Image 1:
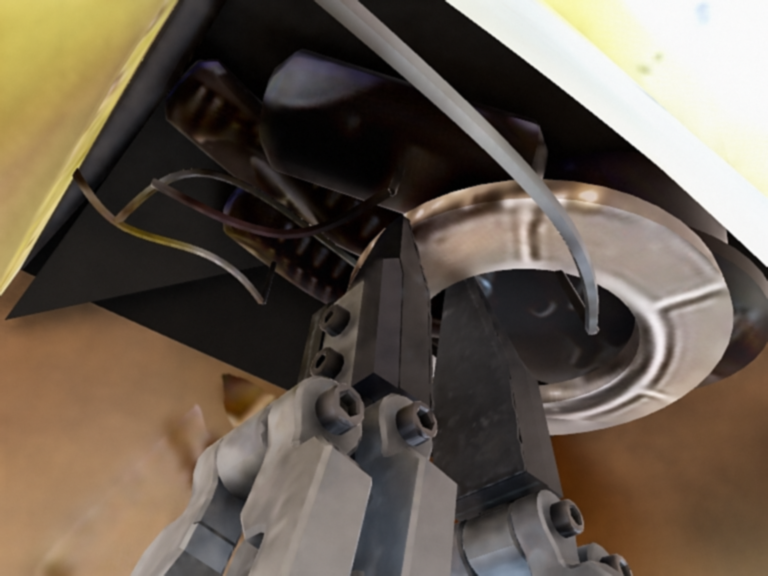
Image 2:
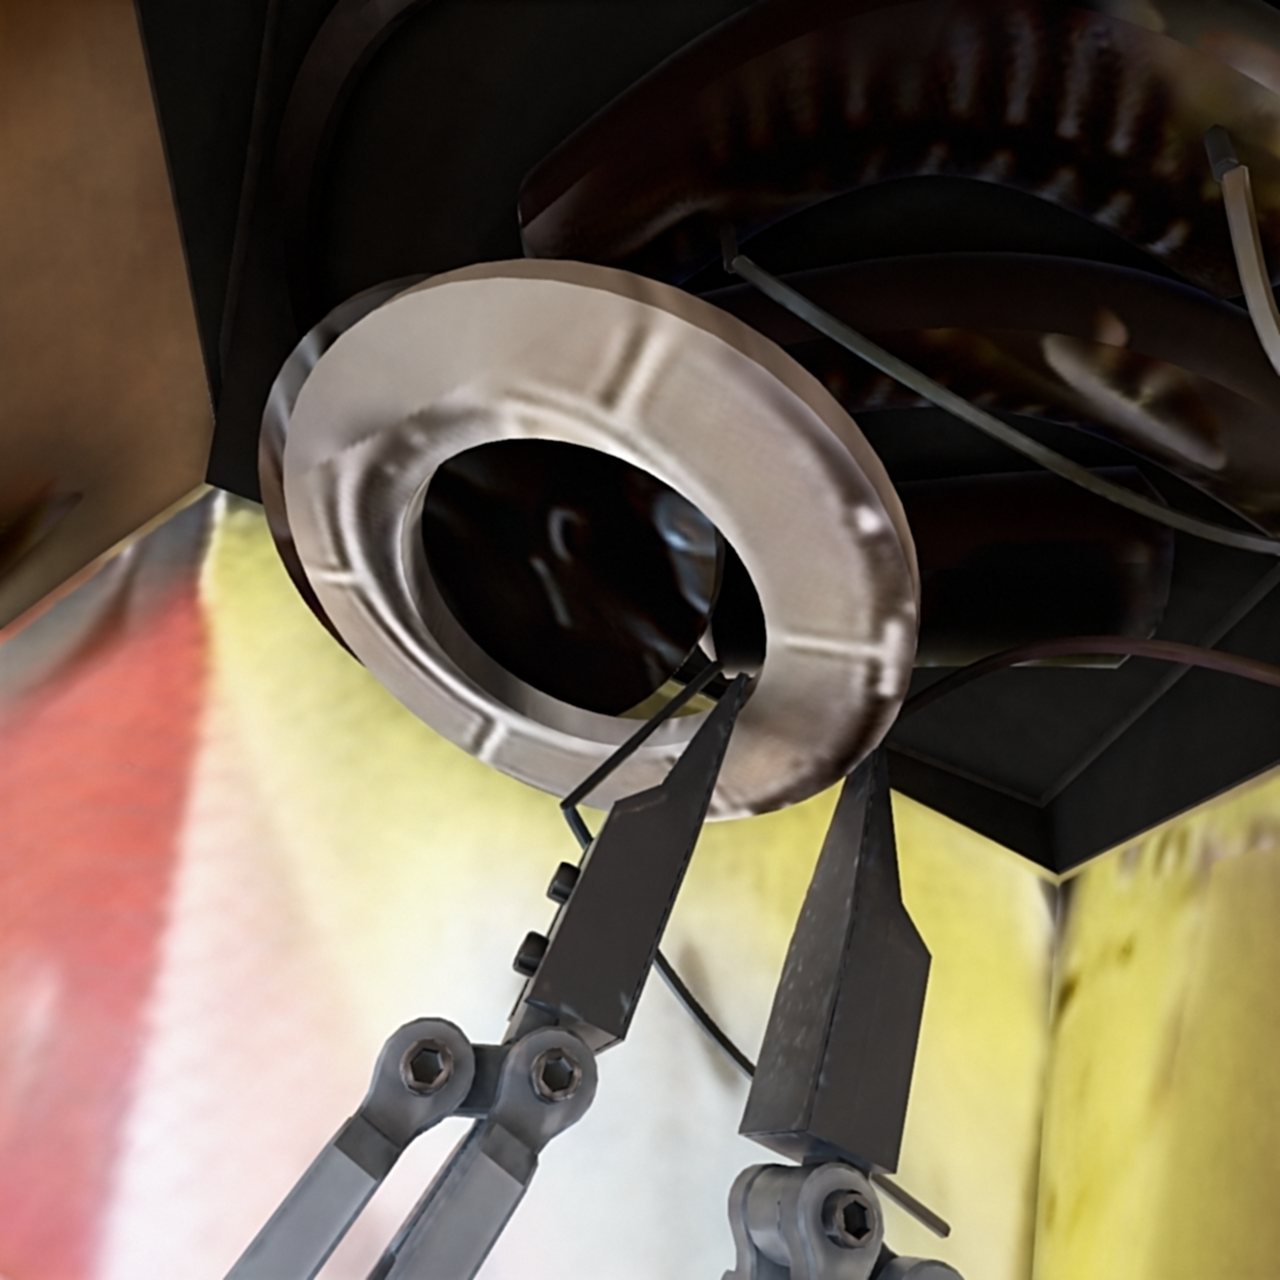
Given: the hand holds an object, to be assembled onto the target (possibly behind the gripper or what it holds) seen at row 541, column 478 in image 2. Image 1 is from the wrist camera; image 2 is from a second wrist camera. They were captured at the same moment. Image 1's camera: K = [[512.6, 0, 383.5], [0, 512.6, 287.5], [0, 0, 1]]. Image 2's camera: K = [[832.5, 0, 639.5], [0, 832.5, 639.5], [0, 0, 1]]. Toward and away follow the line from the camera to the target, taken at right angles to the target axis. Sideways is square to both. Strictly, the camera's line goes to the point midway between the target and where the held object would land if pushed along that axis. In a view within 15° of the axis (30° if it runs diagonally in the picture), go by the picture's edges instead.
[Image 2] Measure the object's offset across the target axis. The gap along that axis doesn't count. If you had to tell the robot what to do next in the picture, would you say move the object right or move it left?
I'd say move it left.
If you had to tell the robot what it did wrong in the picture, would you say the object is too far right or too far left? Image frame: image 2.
I'd say it's too far right.
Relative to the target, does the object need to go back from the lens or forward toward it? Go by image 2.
Back from the lens, 15 mm.
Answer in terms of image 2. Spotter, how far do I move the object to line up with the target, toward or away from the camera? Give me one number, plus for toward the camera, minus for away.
-15 mm
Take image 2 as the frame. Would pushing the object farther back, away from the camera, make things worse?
No
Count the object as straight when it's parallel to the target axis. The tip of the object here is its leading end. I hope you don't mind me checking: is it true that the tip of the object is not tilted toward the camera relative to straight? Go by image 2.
No
